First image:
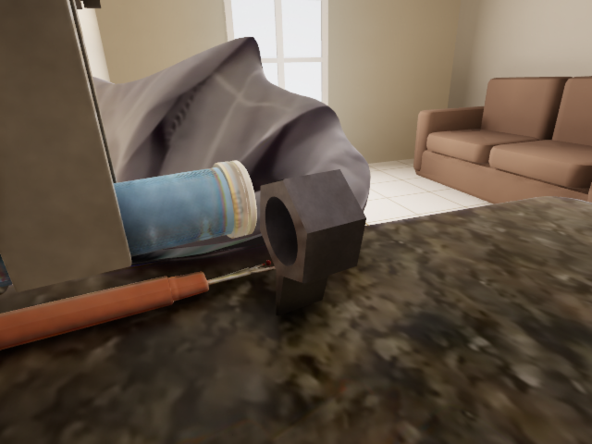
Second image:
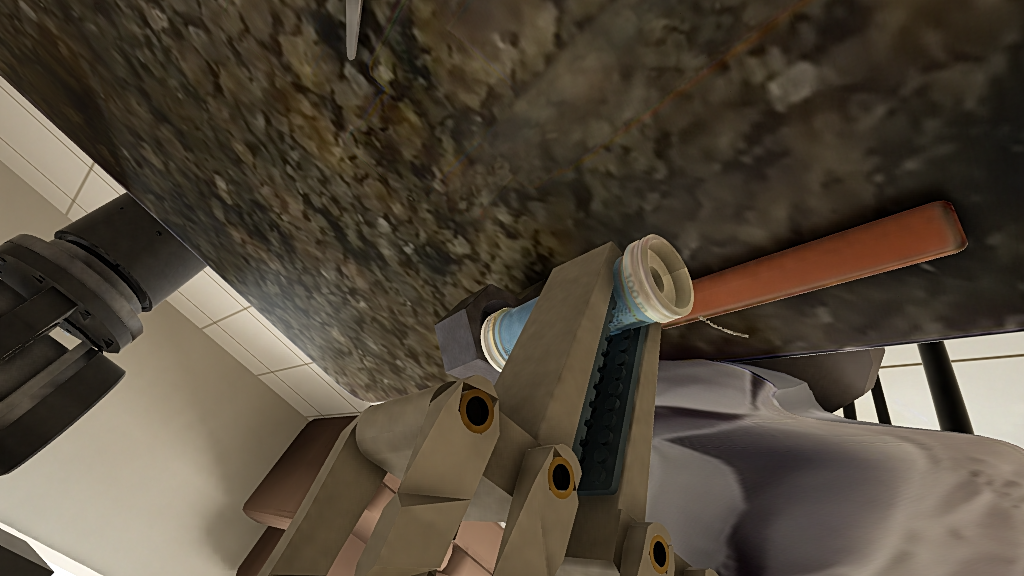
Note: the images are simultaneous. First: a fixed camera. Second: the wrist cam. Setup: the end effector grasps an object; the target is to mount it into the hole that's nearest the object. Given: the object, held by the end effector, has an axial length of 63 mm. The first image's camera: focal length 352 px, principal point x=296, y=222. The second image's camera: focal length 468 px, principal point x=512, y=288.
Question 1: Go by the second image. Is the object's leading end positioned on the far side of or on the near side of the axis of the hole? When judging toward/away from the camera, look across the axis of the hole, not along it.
Near side
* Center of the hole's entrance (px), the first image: x=280, y=231
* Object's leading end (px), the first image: x=243, y=197
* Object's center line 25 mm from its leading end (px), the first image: x=146, y=215
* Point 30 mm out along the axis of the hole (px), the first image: x=181, y=256
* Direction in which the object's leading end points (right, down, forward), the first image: [0.88, -0.21, 0.43]
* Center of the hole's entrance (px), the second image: x=504, y=328
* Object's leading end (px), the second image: x=504, y=343
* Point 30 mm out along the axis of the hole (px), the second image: x=563, y=301
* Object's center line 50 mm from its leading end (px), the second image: x=632, y=290
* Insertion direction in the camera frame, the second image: [-0.64, 0.35, 0.69]
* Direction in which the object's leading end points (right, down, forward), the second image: [-0.64, 0.34, 0.68]
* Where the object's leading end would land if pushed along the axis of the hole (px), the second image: x=482, y=352
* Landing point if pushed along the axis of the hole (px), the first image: x=282, y=190
